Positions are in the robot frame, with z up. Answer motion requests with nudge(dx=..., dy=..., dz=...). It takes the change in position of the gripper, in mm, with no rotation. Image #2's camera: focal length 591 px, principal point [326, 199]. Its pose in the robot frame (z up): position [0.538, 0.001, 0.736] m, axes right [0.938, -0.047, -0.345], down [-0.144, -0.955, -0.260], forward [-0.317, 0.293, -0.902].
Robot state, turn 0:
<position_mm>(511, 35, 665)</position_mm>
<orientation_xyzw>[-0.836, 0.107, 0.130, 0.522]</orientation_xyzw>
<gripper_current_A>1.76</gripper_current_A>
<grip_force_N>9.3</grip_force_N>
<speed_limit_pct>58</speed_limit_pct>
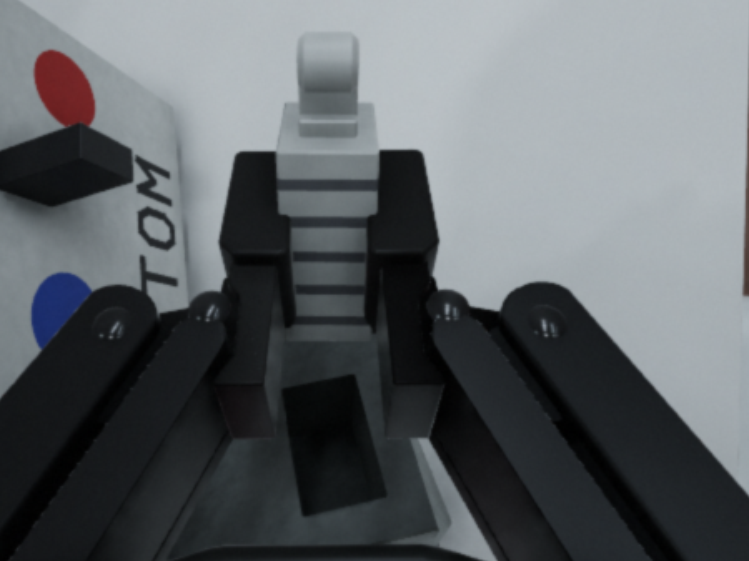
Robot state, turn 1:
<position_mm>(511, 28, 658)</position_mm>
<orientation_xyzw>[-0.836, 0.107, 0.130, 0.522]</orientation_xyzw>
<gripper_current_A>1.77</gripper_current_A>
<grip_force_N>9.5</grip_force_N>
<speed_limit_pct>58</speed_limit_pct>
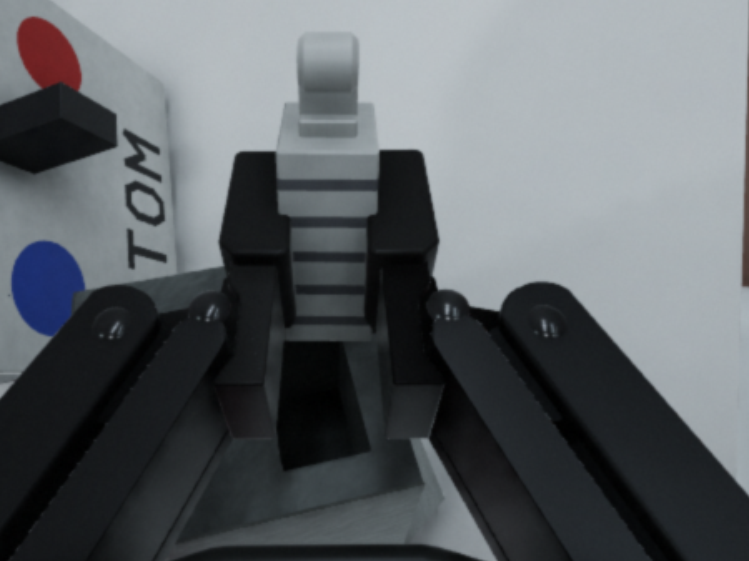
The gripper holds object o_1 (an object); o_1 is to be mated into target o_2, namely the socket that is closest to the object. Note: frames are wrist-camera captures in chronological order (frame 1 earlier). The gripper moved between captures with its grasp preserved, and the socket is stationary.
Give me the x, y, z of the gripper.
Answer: (511, 28, 658)
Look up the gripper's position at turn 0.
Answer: (511, 35, 665)
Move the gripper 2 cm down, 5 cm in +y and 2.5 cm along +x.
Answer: nudge(dx=25, dy=50, dz=-20)
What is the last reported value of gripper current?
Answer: 1.77 A
